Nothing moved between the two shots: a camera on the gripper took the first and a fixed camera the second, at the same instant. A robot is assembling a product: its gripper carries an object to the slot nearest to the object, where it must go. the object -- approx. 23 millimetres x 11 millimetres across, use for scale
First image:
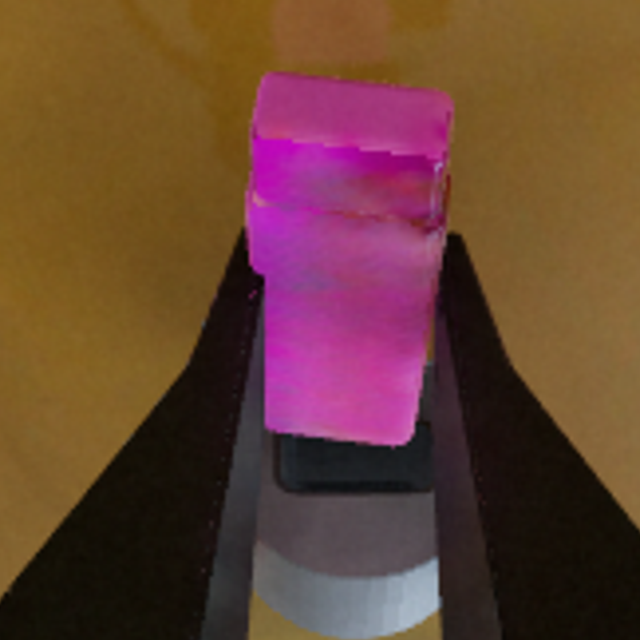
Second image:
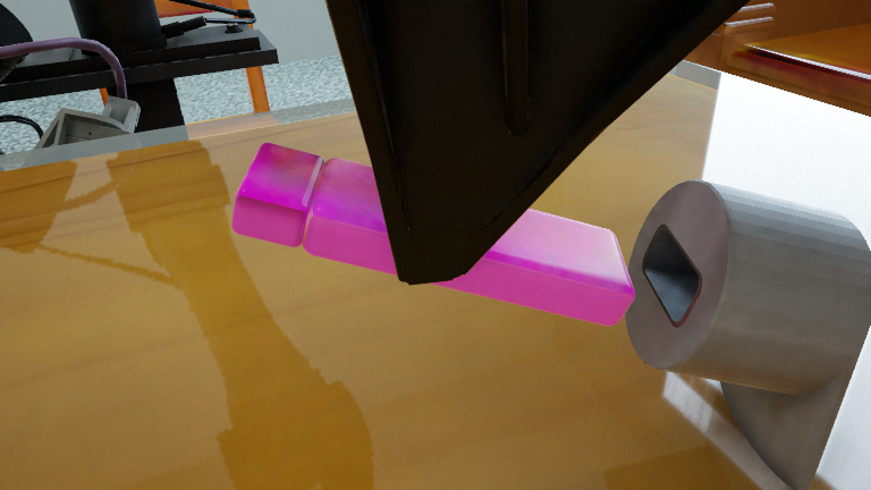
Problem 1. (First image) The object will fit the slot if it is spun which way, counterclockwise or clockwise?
counterclockwise
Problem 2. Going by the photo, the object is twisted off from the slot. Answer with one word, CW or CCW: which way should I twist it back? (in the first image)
CCW
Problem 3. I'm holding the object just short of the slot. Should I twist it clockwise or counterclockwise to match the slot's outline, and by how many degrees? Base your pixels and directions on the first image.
Counterclockwise, 7.6 degrees.
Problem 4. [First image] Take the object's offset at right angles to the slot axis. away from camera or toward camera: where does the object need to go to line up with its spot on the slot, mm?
toward camera, 1.9 mm
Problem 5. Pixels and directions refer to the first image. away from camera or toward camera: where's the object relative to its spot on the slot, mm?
away from camera, 1.9 mm
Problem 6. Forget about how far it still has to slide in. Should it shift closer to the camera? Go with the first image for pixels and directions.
Yes
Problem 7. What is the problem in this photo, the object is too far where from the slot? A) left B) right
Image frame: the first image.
A
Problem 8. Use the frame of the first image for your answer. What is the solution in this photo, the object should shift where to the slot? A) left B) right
B
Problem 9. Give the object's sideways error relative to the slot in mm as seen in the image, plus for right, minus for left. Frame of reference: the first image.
-3.4 mm
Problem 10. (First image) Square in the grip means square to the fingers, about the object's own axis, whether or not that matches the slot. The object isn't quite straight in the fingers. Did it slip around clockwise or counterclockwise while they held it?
It slipped around clockwise, 6.3 degrees.
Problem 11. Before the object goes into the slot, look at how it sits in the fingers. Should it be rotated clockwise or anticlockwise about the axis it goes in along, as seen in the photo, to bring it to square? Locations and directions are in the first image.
It should be rotated anticlockwise.
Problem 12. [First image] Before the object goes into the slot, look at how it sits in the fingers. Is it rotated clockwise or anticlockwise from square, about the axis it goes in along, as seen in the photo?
It's rotated clockwise from square.
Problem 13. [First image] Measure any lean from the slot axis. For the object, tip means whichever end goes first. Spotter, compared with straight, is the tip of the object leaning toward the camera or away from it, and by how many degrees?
Away from the camera, 2.5°
